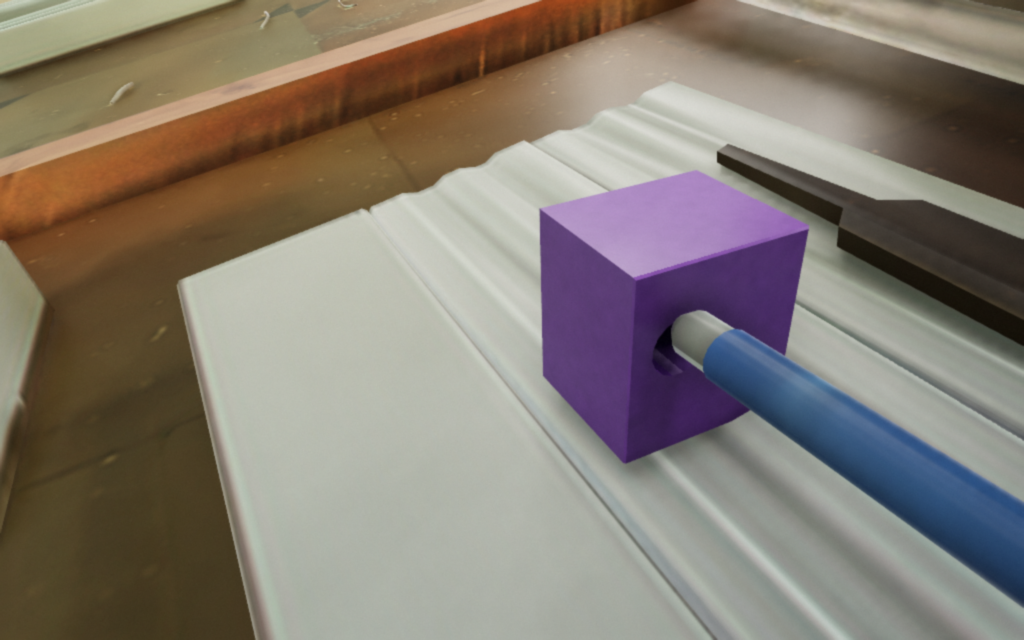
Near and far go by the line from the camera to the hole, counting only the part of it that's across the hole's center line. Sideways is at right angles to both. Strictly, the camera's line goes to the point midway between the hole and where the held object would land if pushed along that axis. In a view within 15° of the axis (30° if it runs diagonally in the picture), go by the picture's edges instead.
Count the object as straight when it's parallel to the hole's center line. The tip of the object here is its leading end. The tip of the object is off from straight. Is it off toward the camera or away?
away

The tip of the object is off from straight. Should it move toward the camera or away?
toward

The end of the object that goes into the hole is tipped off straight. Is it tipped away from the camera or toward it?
away

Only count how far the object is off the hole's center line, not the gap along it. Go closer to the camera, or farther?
Farther.

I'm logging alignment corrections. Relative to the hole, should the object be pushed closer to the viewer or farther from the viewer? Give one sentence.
It should be pushed farther from the viewer.

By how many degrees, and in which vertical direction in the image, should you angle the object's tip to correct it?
3° up

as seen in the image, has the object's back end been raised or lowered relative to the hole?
it's been raised.

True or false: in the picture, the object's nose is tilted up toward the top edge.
False

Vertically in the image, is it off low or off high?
High
